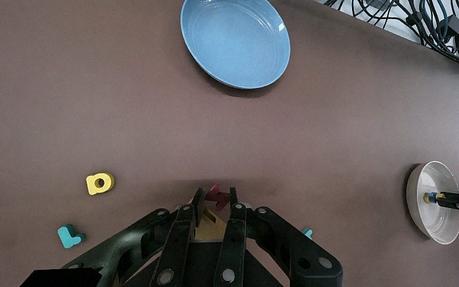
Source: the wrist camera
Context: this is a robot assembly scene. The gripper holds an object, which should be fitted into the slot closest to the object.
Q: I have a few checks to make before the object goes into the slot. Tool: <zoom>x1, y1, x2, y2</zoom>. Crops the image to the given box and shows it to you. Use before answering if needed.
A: <zoom>160, 150, 260, 250</zoom>
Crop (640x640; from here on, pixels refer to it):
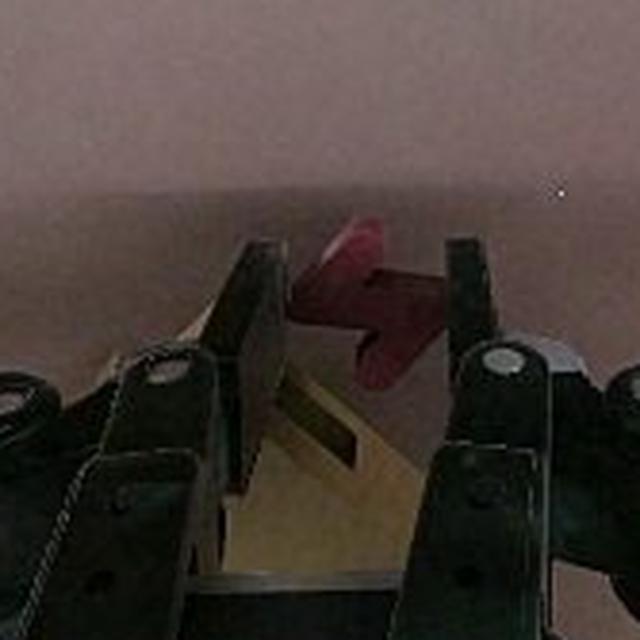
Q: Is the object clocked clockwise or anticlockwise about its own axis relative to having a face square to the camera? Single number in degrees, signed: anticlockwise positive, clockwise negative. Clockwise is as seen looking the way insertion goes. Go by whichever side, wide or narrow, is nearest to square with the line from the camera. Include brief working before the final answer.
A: Across its leading end, its midline runs from (282, 305) to (375, 386)
Square to the camera, that would run from (287, 299) to (372, 394)
So it's rolled about 15° anticlockwise
Final answer: 15
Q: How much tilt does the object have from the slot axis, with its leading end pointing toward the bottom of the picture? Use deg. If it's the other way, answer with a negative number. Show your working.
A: Leading end at (329, 346)
20 mm back along its center line: (403, 267)
If it were straight, that would be at (405, 271)
The difference has a component of 4.5 px toward the top of the picture
At about 5.72 px/mm, that's 4.5 / 5.72 = 0.8 mm
Its back end leans asin(0.8 / 20) = 2° that way, so its leading end points toward the bottom of the picture
Final answer: 2
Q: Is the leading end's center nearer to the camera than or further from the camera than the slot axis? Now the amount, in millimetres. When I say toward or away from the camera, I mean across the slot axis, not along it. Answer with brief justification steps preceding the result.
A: Leading end at (329, 346), slot at (305, 411)
Gap along the axis ≈ 11.0 mm
Pushed straight in, it lands at (288, 387)
Its miss has a component of 1.0 px further from the camera
Scale that way ≈ 3.03 px/mm
Offset = 1.0 / 3.03 = 0.3 mm
Final answer: Further, 0.3 mm
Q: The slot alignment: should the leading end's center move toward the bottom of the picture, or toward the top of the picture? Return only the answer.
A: Down
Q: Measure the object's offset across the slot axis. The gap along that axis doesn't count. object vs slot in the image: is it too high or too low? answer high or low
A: high
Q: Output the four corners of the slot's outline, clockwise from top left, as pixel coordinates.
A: (258, 352), (357, 435), (354, 472), (249, 384)
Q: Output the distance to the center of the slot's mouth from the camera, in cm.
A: 17.9 cm
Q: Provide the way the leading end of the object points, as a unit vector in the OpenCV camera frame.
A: [-0.68, 0.73, 0.05]
